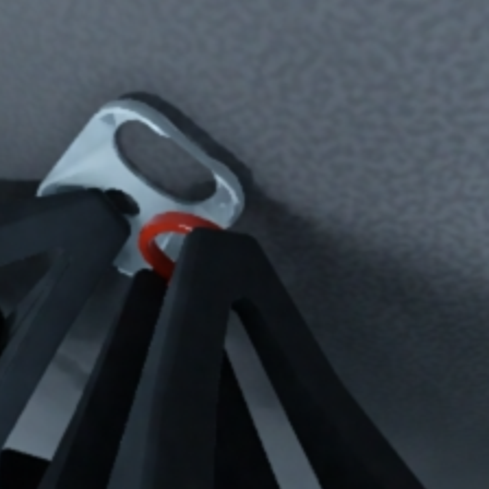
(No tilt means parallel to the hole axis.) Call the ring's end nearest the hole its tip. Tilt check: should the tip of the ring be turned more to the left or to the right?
right

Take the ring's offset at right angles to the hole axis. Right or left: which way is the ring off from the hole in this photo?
It's off to the right.

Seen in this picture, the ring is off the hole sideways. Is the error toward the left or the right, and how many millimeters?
Toward the right, 20.1 mm

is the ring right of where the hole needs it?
yes
